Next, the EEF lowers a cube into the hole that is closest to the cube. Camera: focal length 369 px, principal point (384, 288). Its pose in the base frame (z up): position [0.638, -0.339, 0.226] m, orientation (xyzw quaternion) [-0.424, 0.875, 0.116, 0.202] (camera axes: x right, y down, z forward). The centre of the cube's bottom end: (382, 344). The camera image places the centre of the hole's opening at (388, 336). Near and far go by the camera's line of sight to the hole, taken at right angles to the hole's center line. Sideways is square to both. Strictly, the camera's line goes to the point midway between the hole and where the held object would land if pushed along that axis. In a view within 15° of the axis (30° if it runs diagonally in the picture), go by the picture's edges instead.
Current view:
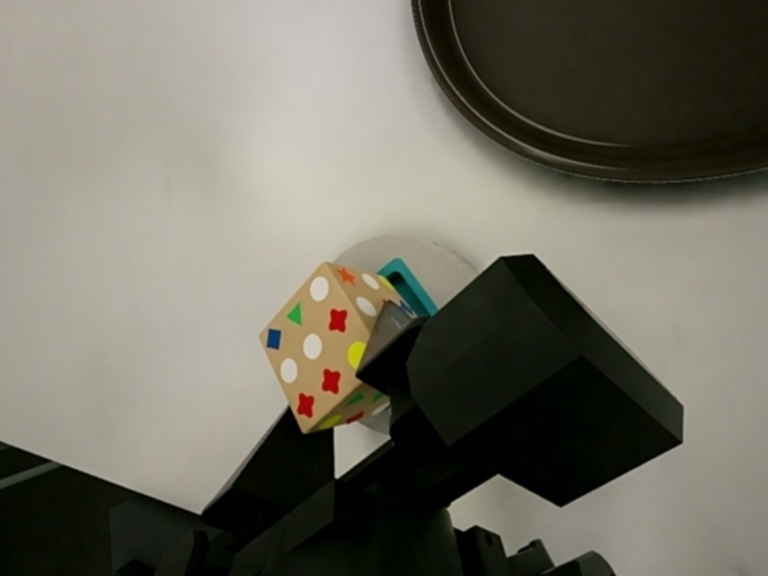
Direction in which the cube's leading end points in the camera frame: [0.55, 0.11, 0.83]
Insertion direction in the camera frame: [0.45, -0.03, 0.89]
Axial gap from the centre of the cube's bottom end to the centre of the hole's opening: 1.12 cm
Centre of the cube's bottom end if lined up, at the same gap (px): (380, 338)
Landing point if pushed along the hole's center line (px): (390, 341)

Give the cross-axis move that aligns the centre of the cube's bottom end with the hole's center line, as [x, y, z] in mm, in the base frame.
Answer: [3.3, -0.9, 0.0]

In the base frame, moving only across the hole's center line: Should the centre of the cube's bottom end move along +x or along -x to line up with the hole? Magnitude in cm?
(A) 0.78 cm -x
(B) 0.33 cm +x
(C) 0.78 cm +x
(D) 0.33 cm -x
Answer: B

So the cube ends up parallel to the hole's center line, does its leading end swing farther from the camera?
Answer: Yes

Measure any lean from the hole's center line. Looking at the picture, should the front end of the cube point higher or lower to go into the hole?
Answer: higher

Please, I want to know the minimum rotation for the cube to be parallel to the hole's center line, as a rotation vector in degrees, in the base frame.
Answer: [0, -10, 0]

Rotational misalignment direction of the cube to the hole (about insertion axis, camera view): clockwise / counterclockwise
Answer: counterclockwise

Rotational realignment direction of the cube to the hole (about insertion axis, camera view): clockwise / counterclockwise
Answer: clockwise
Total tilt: 10°
